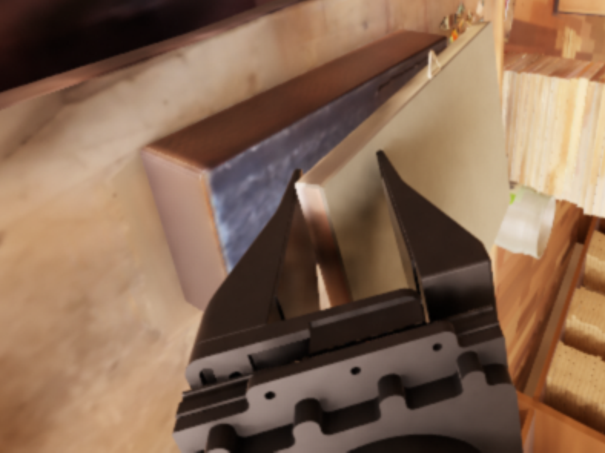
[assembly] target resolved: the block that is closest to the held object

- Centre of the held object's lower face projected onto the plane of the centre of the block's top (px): (367, 171)
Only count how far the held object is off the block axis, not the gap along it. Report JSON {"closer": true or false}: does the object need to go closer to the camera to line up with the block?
{"closer": true}
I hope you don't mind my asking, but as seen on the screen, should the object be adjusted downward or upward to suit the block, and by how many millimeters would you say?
Upward, 14 mm
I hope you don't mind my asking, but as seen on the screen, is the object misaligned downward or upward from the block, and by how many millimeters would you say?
Downward, 14 mm
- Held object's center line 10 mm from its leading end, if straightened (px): (450, 199)
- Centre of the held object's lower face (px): (436, 194)
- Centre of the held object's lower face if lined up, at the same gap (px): (438, 171)
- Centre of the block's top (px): (369, 150)
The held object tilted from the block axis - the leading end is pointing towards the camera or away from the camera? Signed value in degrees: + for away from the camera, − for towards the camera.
0
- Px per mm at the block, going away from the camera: 0.8
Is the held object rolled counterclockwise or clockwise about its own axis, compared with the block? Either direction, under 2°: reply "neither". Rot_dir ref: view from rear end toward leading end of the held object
neither
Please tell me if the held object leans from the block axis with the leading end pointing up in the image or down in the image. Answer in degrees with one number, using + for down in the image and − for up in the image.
+10
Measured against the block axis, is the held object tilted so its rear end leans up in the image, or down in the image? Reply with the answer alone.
Up
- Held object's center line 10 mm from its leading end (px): (451, 196)
